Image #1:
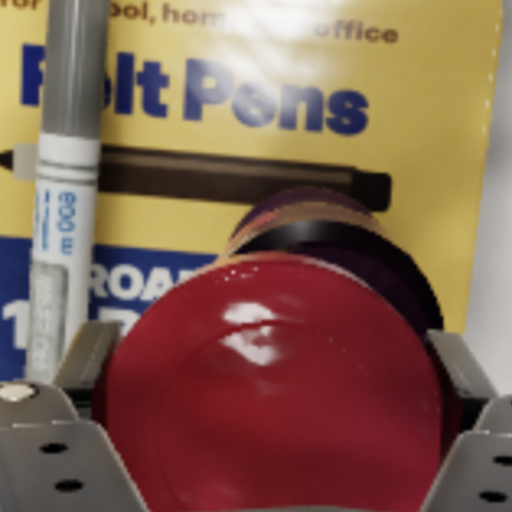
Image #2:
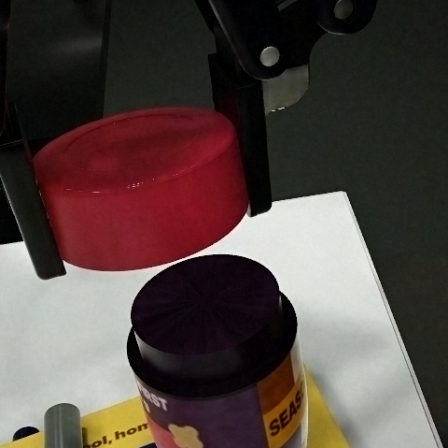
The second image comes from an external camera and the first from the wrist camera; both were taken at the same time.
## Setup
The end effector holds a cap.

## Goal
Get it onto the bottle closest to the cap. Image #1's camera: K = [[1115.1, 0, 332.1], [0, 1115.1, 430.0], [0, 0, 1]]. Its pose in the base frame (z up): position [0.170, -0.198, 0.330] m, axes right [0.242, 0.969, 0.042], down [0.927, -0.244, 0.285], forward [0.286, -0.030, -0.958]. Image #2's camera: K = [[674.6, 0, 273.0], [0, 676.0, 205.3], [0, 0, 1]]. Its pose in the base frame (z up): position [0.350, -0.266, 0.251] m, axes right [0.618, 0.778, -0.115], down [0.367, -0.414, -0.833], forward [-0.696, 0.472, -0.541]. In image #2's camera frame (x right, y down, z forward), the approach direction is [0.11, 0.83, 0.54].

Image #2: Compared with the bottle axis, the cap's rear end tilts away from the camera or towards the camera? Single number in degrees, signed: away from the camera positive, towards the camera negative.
5
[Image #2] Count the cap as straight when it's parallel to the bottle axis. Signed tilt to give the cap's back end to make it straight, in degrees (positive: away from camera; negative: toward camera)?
-5°
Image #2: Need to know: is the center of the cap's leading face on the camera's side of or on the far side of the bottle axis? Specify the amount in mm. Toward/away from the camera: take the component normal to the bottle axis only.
Camera's side, 2.0 mm
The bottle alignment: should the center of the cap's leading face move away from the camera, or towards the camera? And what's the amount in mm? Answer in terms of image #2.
Away, 2.0 mm
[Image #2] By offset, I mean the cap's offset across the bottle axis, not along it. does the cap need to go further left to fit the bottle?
no
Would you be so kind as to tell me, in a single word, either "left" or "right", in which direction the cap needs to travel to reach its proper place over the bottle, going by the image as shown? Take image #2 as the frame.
right
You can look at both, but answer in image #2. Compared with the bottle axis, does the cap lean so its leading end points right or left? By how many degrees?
0°
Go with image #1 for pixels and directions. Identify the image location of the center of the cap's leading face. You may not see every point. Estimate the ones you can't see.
[271, 411]
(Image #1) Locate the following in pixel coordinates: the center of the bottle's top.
[321, 361]
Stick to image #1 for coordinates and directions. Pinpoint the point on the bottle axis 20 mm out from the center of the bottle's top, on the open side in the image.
[325, 388]
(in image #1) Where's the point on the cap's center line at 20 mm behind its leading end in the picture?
[272, 437]
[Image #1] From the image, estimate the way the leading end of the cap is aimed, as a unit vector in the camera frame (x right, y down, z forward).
[-0.06, -0.20, 0.98]
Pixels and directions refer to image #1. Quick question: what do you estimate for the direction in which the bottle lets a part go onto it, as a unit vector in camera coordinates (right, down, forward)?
[-0.04, -0.28, 0.96]
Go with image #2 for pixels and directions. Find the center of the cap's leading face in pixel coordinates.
[151, 216]
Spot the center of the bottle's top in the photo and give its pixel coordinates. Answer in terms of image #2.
[205, 300]
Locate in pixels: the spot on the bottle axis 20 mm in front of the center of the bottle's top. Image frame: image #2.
[192, 242]
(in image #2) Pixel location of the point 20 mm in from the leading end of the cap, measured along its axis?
[132, 142]
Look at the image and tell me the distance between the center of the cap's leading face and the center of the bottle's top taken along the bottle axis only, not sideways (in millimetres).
32.1 mm
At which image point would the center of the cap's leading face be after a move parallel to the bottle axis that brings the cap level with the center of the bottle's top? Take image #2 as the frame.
[176, 312]
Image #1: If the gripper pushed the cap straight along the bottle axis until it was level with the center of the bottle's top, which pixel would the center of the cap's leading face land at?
[273, 365]
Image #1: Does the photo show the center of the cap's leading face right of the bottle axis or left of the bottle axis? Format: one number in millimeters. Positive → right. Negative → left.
-8.8
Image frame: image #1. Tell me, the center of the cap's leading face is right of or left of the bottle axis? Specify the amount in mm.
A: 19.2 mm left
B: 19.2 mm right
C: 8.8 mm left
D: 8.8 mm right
C
